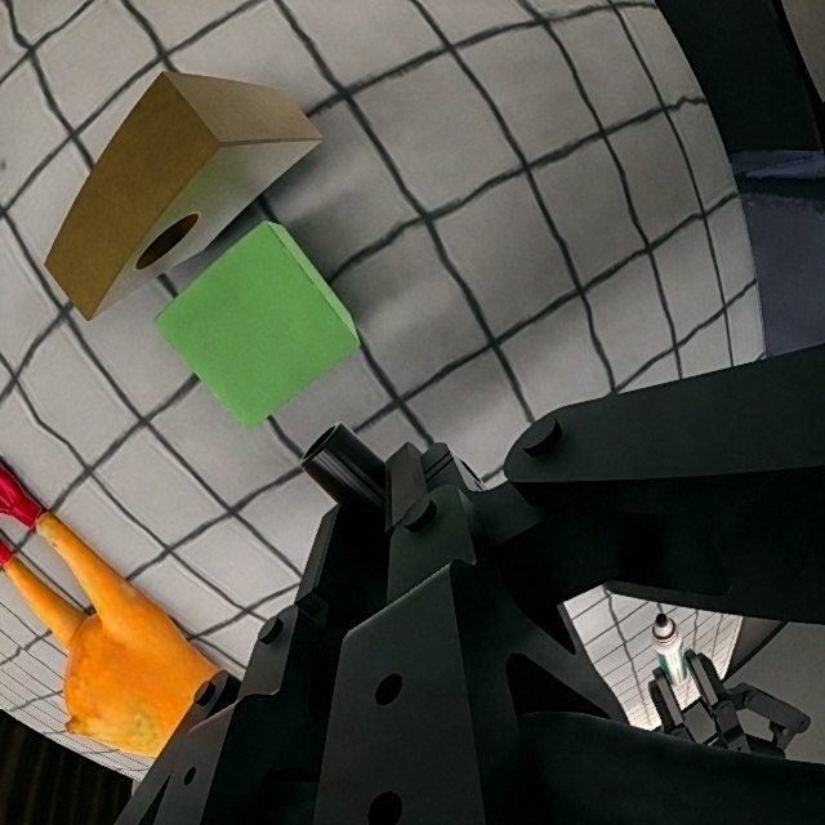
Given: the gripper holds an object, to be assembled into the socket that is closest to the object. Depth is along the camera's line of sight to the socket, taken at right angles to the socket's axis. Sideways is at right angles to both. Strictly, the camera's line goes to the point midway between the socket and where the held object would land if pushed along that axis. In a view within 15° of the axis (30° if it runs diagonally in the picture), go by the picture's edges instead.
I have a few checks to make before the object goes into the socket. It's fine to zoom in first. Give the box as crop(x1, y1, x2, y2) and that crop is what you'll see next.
crop(60, 110, 540, 590)
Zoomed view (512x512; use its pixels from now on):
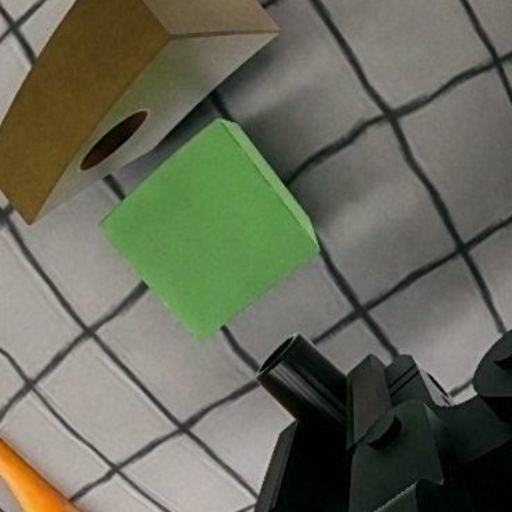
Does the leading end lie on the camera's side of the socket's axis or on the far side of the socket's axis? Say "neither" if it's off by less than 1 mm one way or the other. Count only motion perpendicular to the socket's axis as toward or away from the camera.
Camera's side
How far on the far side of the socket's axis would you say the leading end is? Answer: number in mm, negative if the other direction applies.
-4.6
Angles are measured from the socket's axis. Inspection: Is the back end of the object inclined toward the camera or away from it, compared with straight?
The back end is inclined 14° toward the camera.
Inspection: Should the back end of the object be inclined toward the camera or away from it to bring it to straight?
The back end should be inclined 14° away from the camera.
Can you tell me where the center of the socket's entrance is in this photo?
(113, 140)
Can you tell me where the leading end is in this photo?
(276, 354)
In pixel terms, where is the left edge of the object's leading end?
(253, 378)
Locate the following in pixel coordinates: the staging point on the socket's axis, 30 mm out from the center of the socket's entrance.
(207, 252)
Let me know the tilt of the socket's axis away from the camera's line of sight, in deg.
77
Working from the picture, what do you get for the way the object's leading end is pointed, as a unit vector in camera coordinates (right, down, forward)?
[-0.67, -0.70, -0.23]
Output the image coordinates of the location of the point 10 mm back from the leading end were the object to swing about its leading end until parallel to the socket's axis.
(306, 385)
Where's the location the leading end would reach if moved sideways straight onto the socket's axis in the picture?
(283, 336)
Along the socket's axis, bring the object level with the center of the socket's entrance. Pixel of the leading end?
(95, 150)
